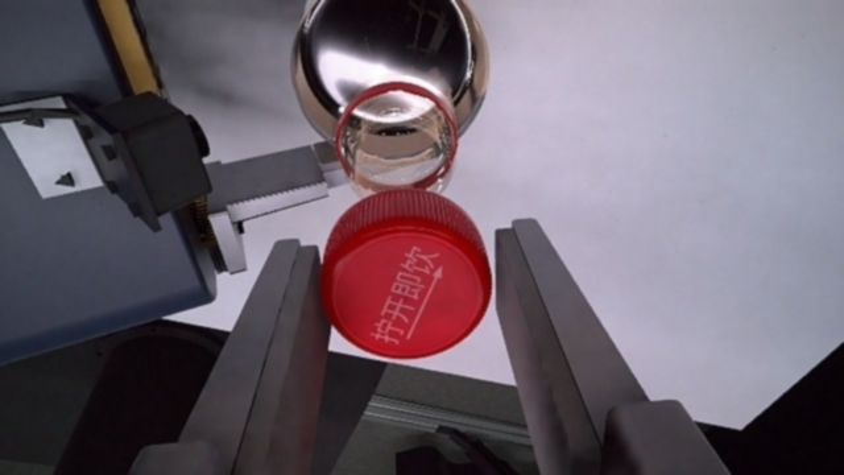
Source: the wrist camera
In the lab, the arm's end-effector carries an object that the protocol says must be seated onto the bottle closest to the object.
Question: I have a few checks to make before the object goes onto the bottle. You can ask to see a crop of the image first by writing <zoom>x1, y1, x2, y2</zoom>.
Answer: <zoom>270, 40, 570, 340</zoom>
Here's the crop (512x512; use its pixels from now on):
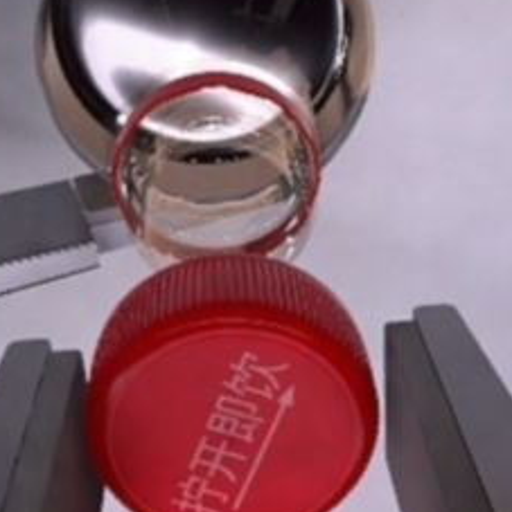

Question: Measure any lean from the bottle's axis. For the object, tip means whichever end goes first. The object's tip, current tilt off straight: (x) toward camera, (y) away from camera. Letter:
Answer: y

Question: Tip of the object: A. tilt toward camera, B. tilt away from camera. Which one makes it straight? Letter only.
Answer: A

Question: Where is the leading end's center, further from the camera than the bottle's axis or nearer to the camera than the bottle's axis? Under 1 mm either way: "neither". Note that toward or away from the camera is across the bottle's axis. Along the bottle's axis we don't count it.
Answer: neither

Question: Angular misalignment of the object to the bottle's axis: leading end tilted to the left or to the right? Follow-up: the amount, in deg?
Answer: 1° right

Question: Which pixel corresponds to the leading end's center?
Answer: (230, 374)

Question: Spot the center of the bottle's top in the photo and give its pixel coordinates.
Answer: (220, 221)

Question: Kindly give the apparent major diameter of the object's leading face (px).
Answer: 271

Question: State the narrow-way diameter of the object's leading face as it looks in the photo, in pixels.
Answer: 231

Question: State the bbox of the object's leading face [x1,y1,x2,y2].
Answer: [94, 250, 365, 482]

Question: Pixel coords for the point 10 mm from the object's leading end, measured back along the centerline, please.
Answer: (233, 425)

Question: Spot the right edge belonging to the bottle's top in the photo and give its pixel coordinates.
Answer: (312, 214)

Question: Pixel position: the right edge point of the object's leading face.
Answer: (365, 364)

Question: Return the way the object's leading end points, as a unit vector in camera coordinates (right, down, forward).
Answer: [-0.05, -0.48, 0.87]

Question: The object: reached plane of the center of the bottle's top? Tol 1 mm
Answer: no

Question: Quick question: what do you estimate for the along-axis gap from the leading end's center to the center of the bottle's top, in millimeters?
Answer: 32

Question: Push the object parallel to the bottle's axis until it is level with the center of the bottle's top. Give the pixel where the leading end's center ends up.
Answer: (218, 224)
